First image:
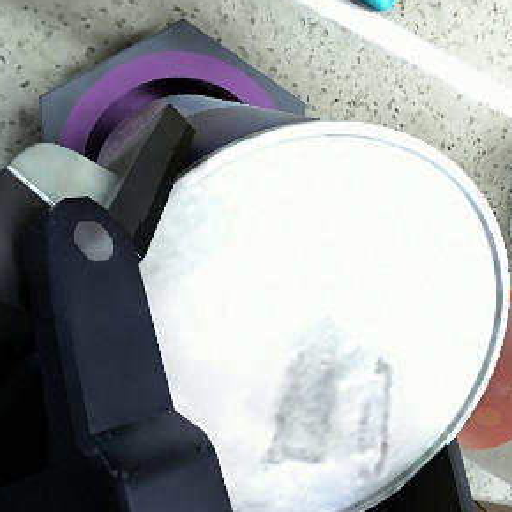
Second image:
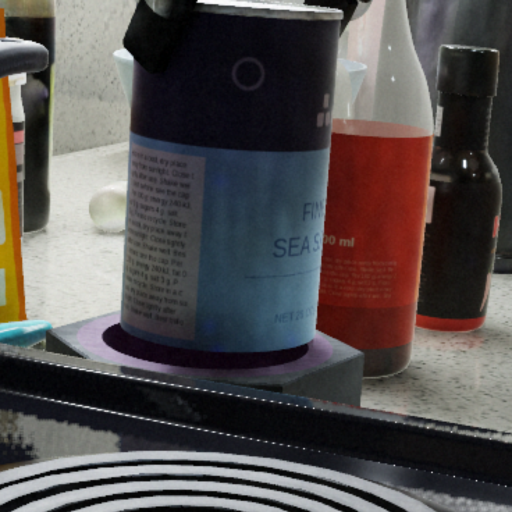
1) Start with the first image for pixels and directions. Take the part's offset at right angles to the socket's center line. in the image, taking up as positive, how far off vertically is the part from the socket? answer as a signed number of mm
-5 mm

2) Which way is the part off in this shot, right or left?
It's off to the right.

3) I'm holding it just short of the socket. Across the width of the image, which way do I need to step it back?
To the left.

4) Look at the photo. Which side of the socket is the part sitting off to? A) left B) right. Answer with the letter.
B
